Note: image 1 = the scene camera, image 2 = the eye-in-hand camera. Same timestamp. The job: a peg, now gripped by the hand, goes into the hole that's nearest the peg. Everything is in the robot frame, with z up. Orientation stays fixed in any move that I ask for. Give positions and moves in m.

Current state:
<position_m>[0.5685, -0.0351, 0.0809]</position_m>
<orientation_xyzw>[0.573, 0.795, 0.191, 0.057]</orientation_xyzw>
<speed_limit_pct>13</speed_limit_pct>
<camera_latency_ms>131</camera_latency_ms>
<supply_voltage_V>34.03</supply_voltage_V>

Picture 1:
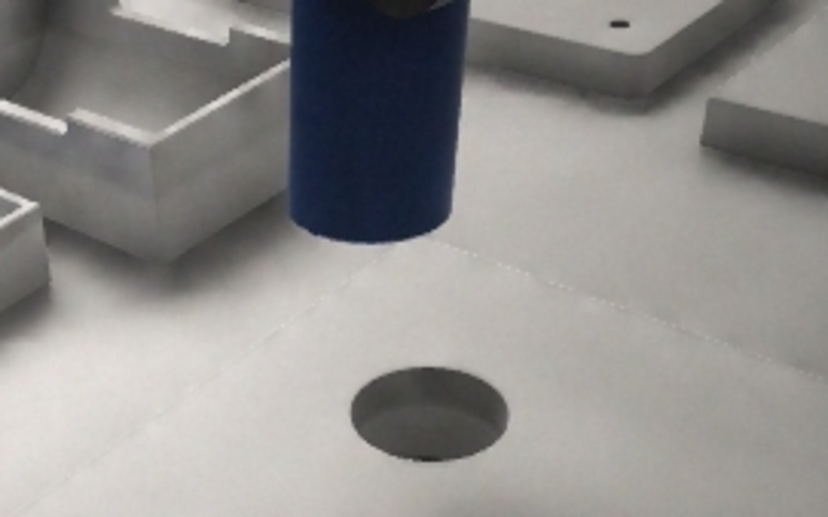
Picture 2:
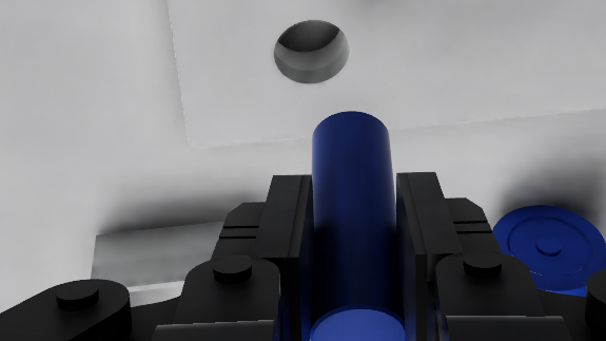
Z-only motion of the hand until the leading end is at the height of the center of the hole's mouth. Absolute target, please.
[0.5685, -0.0351, 0.0547]
